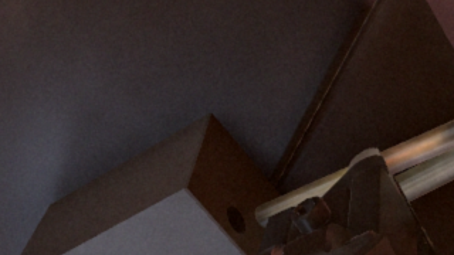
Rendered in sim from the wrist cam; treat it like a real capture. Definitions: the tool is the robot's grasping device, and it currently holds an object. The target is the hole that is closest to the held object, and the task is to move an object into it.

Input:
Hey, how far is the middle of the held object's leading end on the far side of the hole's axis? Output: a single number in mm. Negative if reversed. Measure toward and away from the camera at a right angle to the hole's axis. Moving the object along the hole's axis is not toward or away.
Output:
8.2
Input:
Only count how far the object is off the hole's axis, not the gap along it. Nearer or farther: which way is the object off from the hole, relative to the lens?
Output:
Farther
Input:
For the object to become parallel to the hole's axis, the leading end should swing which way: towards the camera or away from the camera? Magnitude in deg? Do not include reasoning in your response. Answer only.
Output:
towards, 5°
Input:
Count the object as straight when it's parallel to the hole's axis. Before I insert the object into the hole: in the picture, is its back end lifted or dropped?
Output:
Dropped
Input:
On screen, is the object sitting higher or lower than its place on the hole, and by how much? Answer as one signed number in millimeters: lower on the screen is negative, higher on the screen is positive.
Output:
-1.9 mm
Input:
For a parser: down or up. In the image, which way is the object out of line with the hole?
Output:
down
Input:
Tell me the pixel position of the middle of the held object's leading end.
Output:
(261, 217)
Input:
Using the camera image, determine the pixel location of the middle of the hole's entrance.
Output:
(236, 219)
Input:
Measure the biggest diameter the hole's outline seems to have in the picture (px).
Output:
31 px
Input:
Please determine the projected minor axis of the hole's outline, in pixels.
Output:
14 px
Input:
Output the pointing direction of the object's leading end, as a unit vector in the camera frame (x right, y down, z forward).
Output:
[-0.81, 0.40, 0.42]
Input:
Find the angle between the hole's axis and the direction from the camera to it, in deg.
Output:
63°
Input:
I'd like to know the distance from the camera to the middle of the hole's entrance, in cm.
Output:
15.1 cm
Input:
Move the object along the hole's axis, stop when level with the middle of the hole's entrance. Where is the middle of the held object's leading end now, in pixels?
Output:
(255, 220)
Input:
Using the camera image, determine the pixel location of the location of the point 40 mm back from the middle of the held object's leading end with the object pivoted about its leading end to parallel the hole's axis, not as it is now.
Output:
(425, 135)
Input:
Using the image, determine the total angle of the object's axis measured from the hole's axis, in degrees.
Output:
6°
